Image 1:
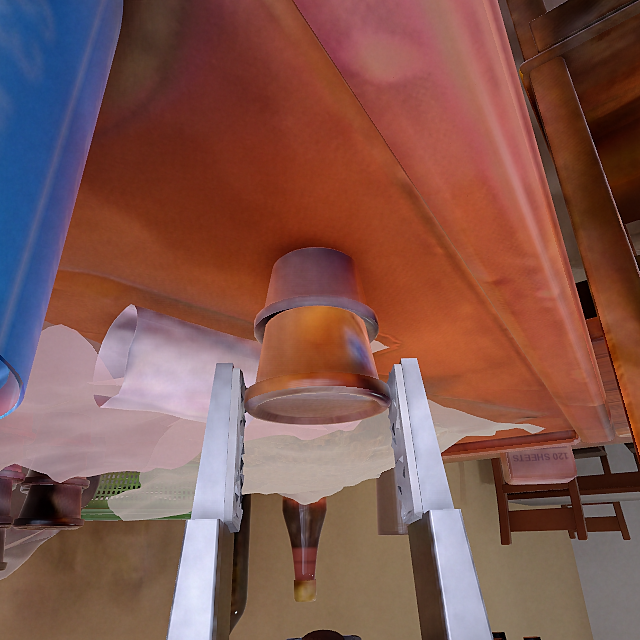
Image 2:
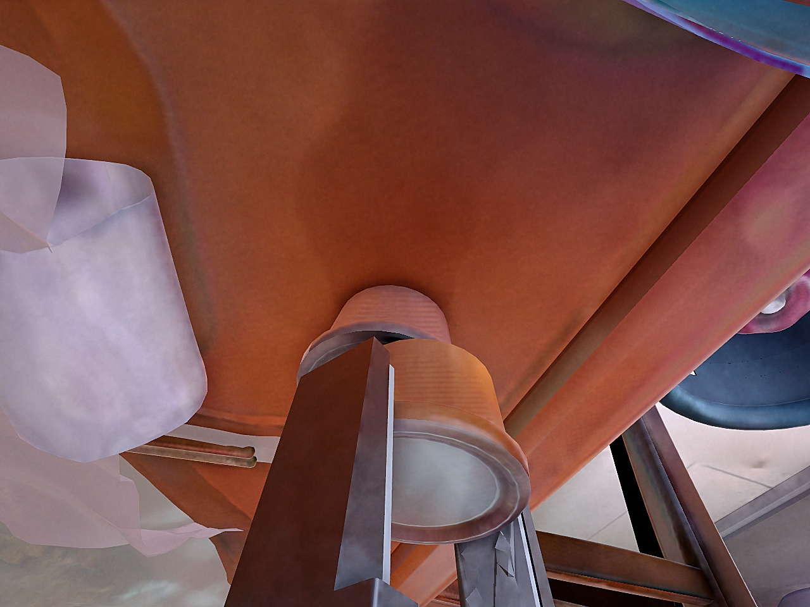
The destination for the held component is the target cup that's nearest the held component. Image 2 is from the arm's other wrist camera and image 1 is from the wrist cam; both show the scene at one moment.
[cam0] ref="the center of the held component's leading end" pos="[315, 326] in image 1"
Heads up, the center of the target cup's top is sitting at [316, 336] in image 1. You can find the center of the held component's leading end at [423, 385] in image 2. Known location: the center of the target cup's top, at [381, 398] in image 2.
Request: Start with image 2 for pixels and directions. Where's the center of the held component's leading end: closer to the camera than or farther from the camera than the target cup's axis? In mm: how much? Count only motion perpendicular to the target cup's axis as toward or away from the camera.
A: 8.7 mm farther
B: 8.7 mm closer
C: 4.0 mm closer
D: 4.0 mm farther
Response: B
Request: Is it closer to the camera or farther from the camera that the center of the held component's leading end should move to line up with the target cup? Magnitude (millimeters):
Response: farther, 8.7 mm
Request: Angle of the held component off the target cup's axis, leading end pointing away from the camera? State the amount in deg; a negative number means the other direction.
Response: -1
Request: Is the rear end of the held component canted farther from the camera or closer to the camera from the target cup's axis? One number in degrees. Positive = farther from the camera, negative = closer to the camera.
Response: 1
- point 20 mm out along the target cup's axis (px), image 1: [317, 395]
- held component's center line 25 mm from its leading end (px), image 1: [317, 407]
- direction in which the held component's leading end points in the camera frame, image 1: [-0.03, -0.91, 0.42]
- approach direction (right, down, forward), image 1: [-0.02, -0.90, 0.43]
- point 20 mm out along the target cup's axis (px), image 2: [368, 474]
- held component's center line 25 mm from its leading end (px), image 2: [414, 490]
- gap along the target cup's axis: 1.9 mm
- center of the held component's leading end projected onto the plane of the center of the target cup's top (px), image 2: [424, 378]
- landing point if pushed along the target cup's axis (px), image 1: [315, 320]
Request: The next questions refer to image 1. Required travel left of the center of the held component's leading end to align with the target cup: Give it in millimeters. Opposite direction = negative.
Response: -0.4
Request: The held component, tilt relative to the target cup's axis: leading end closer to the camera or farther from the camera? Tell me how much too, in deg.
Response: closer, 1°
